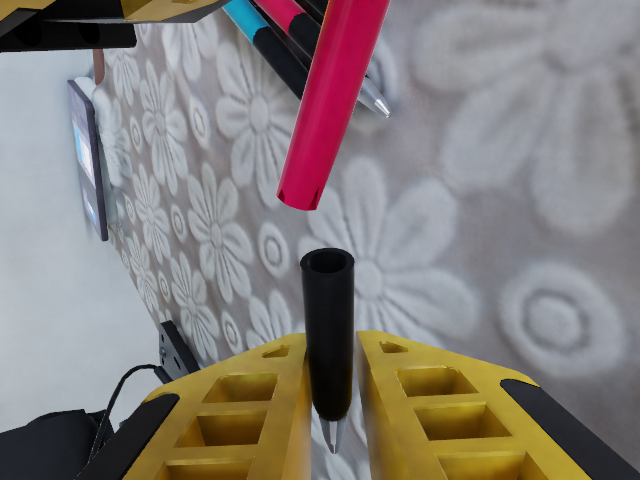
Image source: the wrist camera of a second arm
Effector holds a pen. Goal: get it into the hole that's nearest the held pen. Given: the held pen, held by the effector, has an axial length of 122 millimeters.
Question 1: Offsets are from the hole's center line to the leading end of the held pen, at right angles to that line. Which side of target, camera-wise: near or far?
Near.
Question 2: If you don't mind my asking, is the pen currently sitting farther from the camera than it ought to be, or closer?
closer
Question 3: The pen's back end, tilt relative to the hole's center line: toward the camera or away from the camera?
toward
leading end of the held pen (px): (298, 199)
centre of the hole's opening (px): (328, 261)
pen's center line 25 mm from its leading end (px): (349, 35)
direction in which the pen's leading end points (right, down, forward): [-0.30, 0.82, 0.48]
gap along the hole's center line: 13.9 mm
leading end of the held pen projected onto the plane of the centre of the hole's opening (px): (303, 270)
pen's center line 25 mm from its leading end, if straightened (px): (287, 26)
